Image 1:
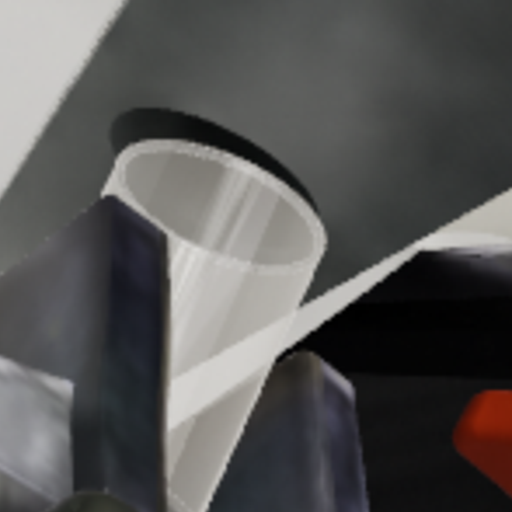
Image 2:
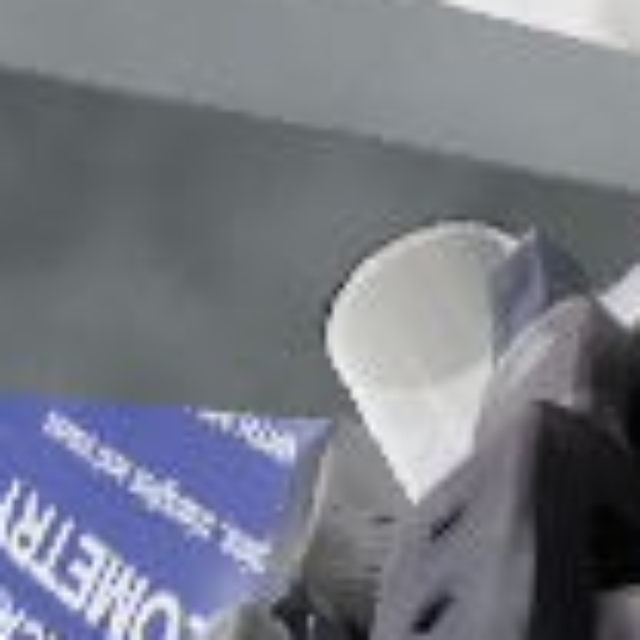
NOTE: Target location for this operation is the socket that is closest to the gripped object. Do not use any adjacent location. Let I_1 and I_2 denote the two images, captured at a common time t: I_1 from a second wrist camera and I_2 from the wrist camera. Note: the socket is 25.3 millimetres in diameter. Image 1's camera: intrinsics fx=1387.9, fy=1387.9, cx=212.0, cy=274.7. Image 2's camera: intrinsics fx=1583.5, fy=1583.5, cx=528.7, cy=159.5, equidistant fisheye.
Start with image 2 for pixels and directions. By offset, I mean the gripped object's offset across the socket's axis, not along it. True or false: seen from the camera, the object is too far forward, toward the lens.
True
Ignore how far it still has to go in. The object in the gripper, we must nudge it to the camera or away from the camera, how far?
Away from the camera, 2 mm.
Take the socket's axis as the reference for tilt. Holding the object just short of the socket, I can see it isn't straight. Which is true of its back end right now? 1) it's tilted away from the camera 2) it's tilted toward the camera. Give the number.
2
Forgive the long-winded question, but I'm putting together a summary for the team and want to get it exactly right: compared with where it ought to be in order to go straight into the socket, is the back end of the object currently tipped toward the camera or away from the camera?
Toward
